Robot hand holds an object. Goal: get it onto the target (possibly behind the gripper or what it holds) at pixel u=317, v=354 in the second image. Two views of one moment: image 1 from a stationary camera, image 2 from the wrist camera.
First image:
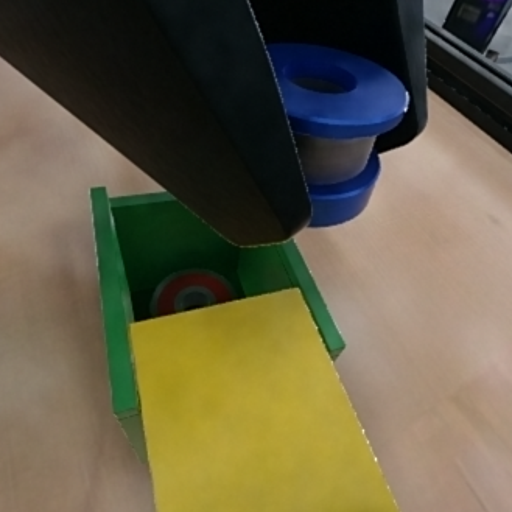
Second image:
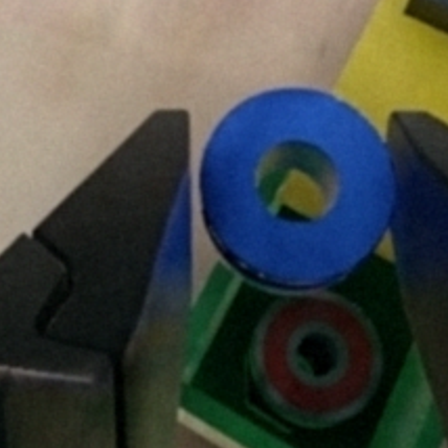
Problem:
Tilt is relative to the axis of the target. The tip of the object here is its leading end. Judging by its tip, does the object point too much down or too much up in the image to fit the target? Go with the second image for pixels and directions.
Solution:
up
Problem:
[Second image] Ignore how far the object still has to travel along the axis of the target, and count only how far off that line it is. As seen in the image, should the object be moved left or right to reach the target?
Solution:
Right
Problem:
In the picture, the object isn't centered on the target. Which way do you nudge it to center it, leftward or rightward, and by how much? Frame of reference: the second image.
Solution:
Rightward, 7.4 mm
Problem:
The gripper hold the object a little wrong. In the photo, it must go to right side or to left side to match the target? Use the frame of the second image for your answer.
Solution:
Right side
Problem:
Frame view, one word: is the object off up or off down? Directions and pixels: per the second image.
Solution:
up
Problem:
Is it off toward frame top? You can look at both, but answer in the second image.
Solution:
Yes
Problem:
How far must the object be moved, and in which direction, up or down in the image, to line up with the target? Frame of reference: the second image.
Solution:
11.8 mm down
